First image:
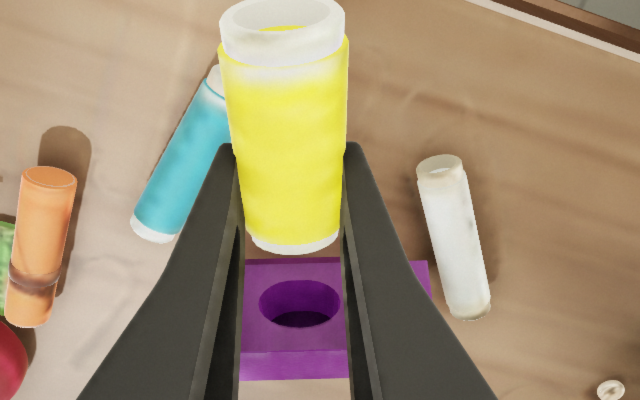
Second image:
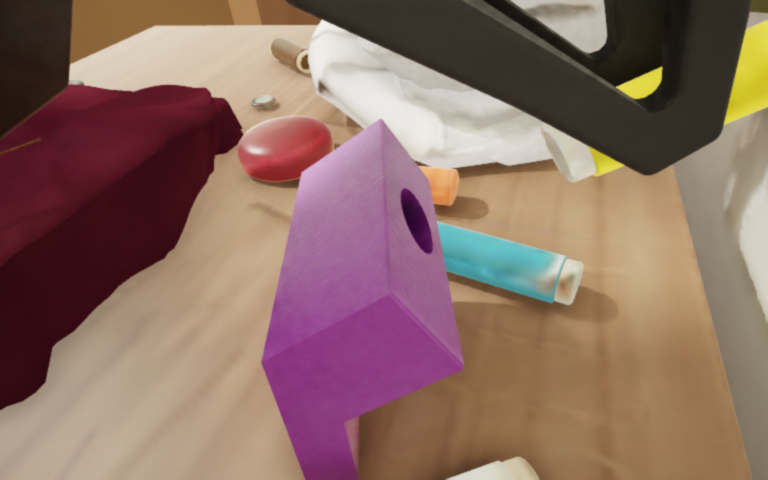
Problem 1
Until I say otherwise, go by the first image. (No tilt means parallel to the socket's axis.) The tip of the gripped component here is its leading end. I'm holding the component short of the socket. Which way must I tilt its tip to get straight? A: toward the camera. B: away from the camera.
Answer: B
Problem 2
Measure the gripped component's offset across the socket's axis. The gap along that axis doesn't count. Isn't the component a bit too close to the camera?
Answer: No
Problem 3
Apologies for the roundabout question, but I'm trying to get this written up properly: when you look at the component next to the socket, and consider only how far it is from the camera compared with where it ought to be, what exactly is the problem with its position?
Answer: It's too far from the camera
